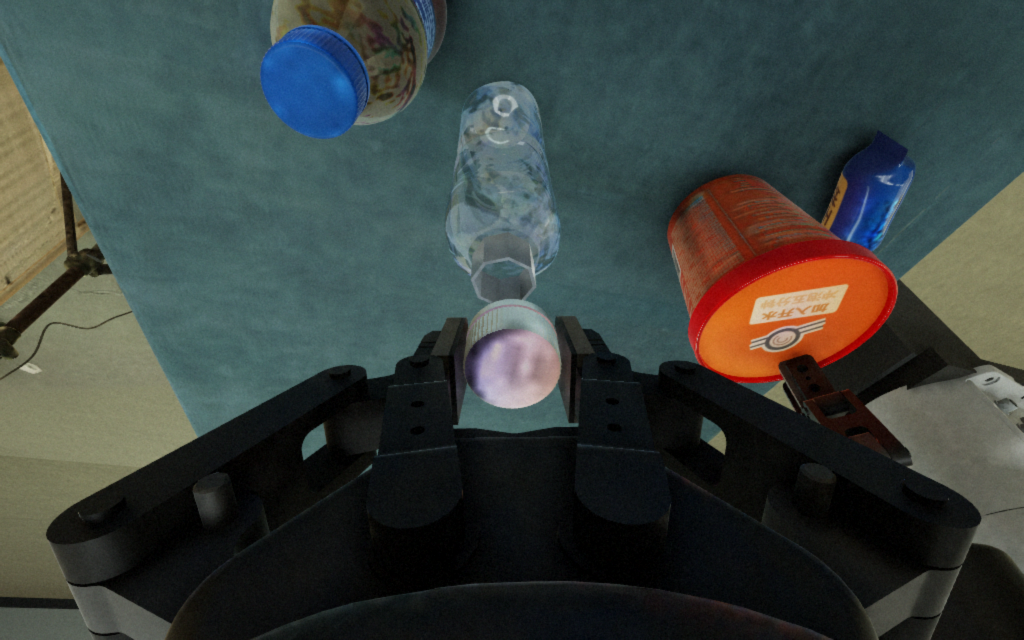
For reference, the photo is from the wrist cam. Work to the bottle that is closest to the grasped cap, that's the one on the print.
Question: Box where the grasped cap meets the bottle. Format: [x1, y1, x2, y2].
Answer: [420, 250, 610, 440]
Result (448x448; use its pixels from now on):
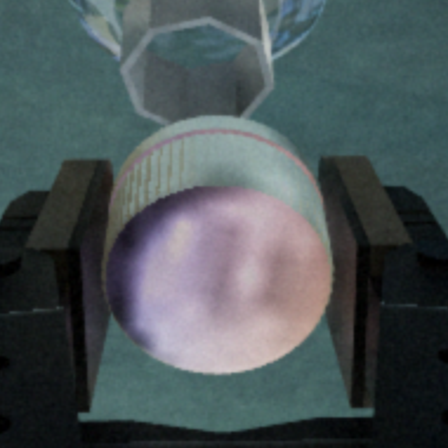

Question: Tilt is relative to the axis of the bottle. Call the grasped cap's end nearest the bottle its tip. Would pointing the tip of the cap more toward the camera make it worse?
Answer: No

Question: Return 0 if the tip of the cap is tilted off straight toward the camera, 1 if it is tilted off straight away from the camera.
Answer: 1

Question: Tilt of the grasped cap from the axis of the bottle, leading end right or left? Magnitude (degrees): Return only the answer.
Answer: Right, 0.6°
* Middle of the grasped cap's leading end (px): (216, 211)
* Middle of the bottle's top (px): (197, 78)
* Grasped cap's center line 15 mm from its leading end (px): (217, 265)
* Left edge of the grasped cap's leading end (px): (110, 213)
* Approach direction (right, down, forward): [-0.02, -0.71, 0.70]
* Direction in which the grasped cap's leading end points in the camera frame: [-0.01, -0.46, 0.89]

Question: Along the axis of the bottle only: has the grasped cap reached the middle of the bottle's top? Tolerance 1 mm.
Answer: No
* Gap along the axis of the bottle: 31 mm
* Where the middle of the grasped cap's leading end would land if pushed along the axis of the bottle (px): (212, 79)
